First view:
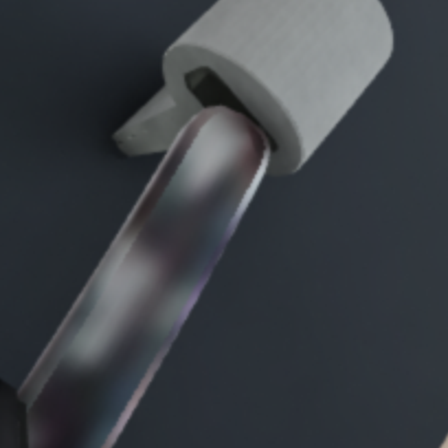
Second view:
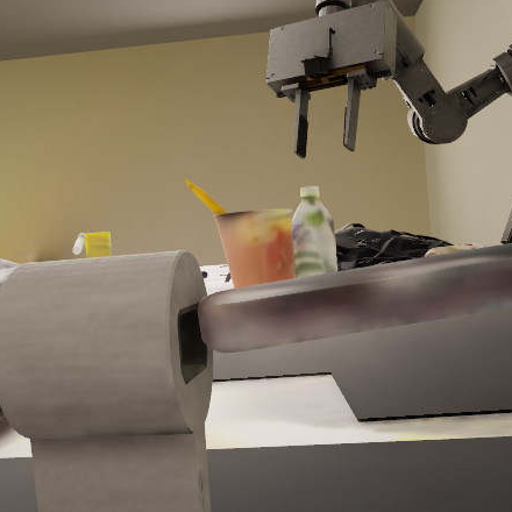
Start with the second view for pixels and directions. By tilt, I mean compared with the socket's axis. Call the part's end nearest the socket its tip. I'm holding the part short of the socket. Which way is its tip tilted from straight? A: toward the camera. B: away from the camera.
A
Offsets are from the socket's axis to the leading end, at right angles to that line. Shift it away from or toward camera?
Toward
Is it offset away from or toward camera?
Away
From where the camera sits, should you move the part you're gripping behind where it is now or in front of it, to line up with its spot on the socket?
In front
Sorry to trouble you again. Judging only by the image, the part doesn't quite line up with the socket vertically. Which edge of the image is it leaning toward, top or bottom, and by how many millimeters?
Top, 3.3 mm
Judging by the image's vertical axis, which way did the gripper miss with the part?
Up
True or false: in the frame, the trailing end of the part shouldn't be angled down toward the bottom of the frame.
False
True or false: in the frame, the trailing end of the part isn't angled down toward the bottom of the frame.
True
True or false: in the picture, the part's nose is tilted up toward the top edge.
False
